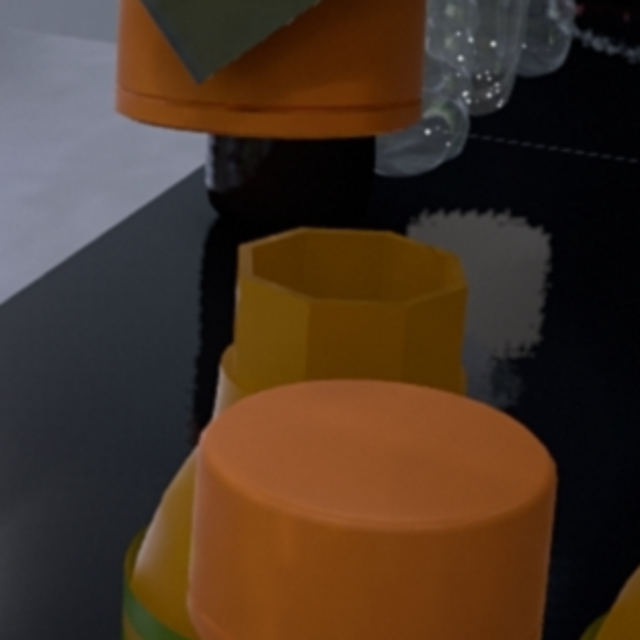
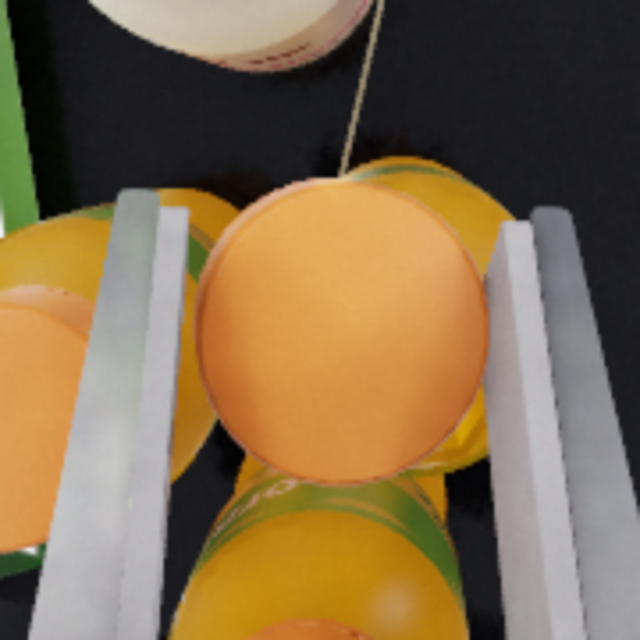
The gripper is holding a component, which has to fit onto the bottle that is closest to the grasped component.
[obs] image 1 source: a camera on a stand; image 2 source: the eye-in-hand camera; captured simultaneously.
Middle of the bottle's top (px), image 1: (351, 265)
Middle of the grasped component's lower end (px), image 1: (267, 117)
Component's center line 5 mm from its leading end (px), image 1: (269, 70)
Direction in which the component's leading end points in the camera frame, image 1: [-0.03, 0.97, 0.23]
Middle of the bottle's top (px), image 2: (411, 366)
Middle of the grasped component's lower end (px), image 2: (330, 315)
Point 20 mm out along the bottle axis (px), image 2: (414, 397)
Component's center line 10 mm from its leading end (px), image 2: (338, 324)
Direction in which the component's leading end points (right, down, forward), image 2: [-0.14, 0.15, 0.98]
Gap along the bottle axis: 19.3 mm
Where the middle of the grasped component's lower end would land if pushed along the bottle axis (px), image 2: (336, 294)
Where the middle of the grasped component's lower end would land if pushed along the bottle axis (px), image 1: (256, 287)
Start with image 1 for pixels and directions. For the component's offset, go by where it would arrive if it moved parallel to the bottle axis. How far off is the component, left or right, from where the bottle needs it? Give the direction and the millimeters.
10.2 mm left
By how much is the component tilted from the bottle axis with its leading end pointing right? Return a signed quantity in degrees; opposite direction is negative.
+1
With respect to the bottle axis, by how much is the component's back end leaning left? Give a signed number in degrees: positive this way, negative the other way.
+1
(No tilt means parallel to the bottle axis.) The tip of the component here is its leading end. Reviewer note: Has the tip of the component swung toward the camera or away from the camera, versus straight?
The tip has swung 8° toward the camera.
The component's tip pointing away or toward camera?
toward
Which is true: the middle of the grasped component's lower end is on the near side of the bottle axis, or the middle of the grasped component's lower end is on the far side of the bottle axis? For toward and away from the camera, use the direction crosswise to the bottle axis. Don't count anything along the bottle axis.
Near side
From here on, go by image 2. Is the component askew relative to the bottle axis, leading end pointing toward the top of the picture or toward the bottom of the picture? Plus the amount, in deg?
2° down
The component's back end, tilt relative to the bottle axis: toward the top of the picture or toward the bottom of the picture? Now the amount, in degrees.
2° up
